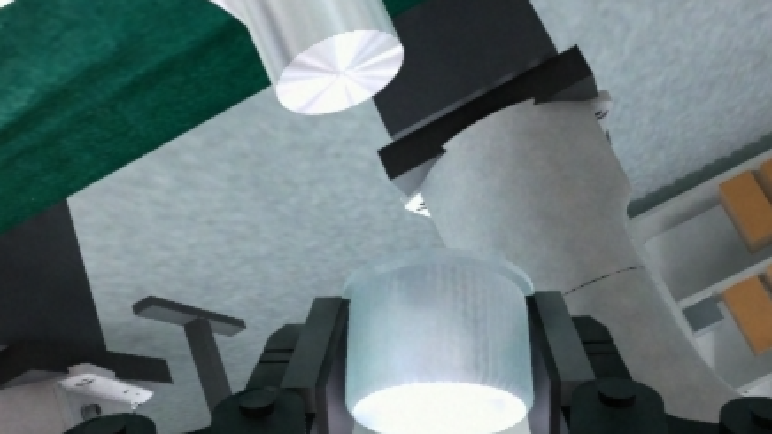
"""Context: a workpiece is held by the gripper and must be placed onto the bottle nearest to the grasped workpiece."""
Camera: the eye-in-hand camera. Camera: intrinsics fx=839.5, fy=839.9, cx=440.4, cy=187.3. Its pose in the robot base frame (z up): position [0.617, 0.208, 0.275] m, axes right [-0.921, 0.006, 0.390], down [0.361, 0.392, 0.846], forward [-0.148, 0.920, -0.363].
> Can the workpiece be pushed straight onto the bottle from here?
No. Tilt the workpiece's rear end 20° right and 14° away from the camera, pivoting on its leading end. Move the workpiece 0.73 cm toward the camera. Then push it straight on.
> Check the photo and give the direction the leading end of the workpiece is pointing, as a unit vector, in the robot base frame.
[-0.37, 0.19, -0.91]
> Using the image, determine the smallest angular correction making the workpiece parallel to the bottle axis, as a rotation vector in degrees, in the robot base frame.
[-11, -22, 0]
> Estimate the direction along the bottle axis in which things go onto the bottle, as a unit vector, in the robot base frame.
[0.00, 0.00, -1.00]
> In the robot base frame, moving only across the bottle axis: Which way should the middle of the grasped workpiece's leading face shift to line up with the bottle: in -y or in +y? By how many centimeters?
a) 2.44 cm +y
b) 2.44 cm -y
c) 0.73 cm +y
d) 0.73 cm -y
d
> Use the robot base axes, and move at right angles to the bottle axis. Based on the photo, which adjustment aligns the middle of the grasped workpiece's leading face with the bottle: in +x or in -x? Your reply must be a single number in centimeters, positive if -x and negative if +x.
-0.09
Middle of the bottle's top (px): [341, 75]
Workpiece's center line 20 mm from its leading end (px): [439, 401]
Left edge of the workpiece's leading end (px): [345, 303]
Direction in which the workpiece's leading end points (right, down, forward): [-0.01, -0.83, 0.56]
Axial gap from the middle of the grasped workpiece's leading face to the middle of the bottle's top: 4.57 cm
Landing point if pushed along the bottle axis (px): [349, 92]
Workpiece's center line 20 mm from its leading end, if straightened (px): [482, 397]
